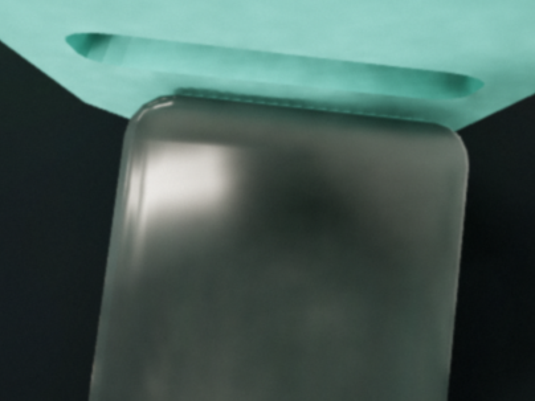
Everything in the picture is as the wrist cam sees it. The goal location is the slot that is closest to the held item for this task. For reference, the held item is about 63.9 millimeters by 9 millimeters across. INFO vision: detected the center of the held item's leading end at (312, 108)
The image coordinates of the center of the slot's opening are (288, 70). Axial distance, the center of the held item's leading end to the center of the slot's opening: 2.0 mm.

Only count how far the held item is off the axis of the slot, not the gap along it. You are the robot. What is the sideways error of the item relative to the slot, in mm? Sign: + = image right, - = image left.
+4 mm
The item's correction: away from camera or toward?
Toward the camera.
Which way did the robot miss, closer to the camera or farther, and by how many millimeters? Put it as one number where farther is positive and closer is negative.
+11 mm
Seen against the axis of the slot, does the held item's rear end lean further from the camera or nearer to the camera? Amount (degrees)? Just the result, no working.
Further, 24.1 deg
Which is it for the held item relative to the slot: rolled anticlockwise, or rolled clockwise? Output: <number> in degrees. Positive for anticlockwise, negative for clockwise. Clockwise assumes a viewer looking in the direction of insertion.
-1.3
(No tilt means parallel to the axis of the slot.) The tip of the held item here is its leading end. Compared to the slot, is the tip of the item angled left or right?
Right.
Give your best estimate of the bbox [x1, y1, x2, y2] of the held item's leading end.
[148, 91, 459, 124]
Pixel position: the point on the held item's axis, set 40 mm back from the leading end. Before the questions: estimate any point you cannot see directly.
(287, 323)
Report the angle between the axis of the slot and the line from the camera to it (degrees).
61.6 deg
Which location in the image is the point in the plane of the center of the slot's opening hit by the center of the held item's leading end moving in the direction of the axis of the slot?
(312, 98)
